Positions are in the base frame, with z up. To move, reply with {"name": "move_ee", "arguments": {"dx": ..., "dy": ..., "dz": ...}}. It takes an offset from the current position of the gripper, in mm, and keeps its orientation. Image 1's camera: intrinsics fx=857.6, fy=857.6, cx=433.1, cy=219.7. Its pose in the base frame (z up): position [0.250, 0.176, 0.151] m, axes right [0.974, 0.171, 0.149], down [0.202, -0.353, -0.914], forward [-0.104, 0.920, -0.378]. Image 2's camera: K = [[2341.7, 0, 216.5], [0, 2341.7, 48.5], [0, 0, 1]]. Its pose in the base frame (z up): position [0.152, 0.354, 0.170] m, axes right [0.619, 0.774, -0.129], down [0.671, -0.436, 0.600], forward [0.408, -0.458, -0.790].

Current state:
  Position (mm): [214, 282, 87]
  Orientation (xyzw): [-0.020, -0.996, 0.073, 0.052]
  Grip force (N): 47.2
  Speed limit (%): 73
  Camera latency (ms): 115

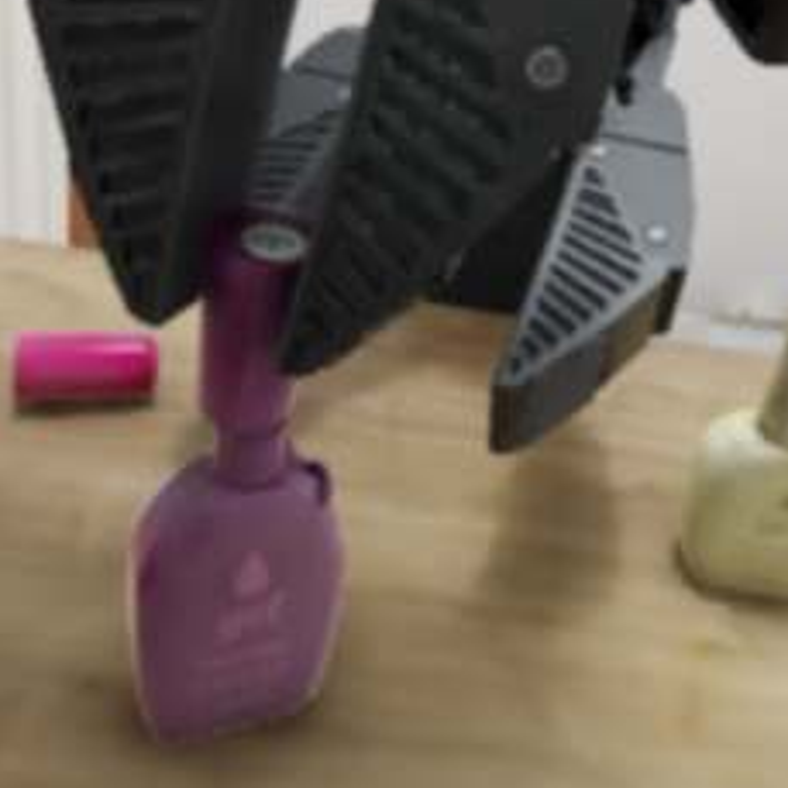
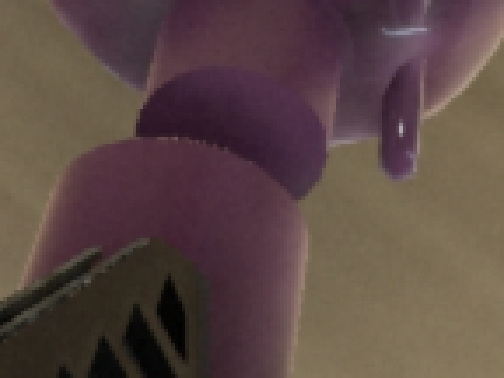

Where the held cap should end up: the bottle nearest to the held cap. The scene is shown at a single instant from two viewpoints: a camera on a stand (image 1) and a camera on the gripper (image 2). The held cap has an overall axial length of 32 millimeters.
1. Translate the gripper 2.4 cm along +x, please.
{"name": "move_ee", "arguments": {"dx": 24, "dy": 0, "dz": 0}}

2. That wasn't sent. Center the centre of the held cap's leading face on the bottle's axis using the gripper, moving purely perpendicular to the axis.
{"name": "move_ee", "arguments": {"dx": 0, "dy": 3, "dz": 0}}
